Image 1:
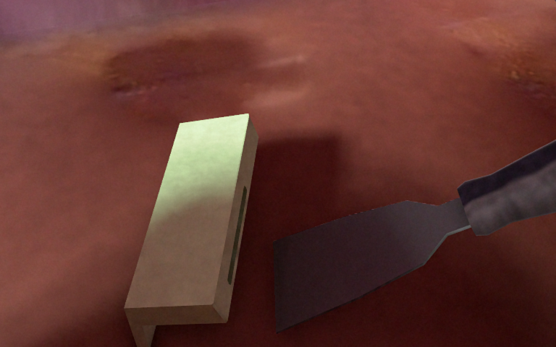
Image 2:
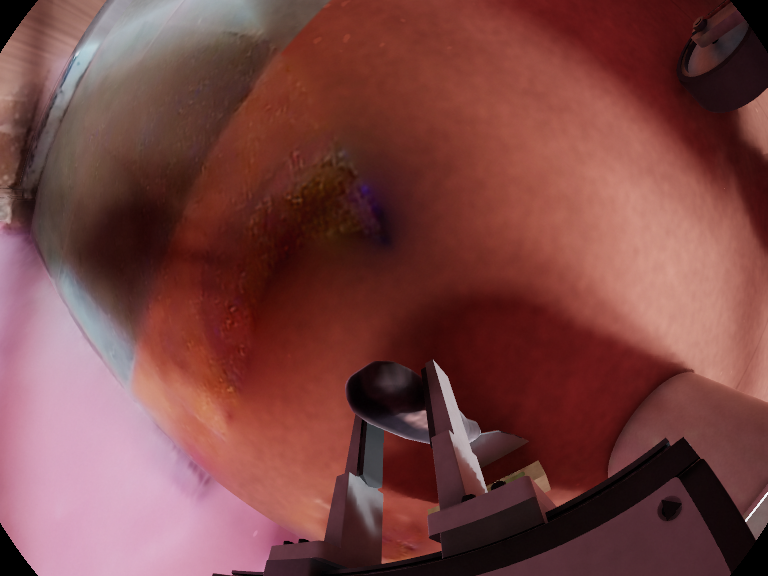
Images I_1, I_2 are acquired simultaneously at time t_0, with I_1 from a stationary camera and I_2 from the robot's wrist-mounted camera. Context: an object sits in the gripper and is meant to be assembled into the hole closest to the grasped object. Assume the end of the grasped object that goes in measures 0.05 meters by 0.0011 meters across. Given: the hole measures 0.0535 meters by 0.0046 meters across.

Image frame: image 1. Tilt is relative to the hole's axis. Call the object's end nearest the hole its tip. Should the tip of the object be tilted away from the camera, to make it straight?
No
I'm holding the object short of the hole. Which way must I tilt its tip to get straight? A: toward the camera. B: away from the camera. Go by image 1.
A
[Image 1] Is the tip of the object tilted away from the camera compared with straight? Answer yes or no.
yes
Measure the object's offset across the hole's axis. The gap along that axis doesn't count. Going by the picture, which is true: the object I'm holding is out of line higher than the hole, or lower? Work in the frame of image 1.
lower
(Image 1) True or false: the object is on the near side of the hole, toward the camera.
False
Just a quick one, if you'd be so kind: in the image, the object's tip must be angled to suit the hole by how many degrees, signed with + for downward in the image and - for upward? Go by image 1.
-16°
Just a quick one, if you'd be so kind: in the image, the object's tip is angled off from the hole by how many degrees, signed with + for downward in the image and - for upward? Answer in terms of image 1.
+16°
